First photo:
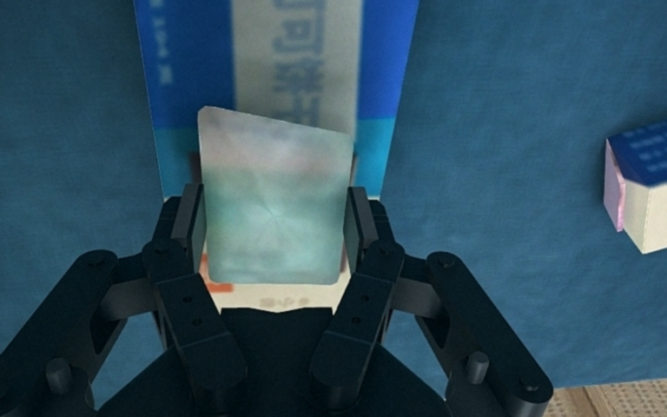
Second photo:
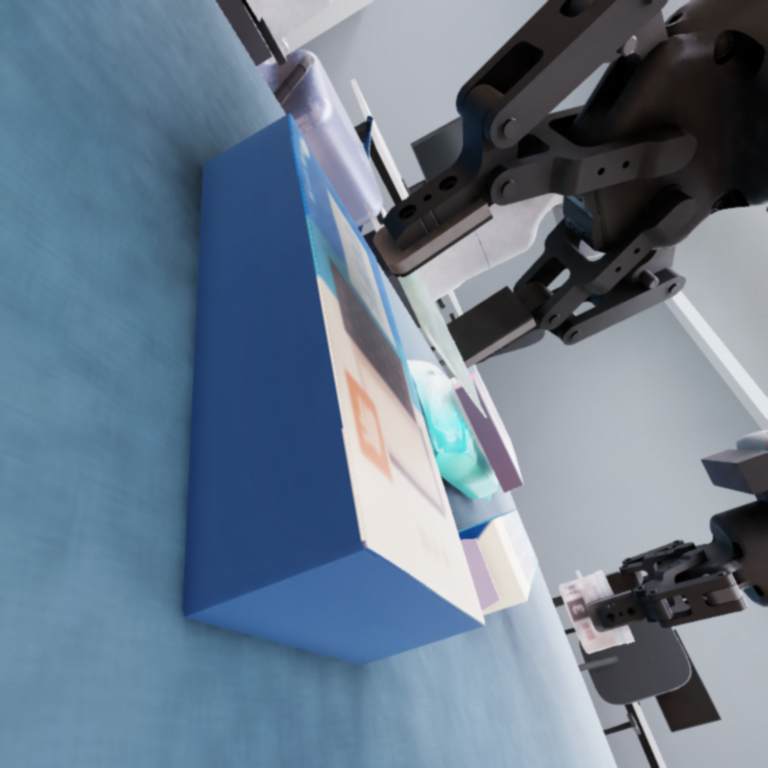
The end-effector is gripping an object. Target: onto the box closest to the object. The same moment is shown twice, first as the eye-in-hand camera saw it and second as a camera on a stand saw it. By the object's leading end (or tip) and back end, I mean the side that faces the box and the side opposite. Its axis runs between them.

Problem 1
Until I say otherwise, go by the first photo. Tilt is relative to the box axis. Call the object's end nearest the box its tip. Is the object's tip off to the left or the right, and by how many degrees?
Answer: The right, 3.1°
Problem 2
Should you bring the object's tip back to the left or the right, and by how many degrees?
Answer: The left, 3.1°
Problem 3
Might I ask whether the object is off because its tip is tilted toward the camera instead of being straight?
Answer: No
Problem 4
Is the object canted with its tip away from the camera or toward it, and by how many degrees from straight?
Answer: Tip away from the camera, 5.2°
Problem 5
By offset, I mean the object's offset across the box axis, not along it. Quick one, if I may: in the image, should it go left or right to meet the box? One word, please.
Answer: right
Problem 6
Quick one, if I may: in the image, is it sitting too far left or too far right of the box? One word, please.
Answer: left
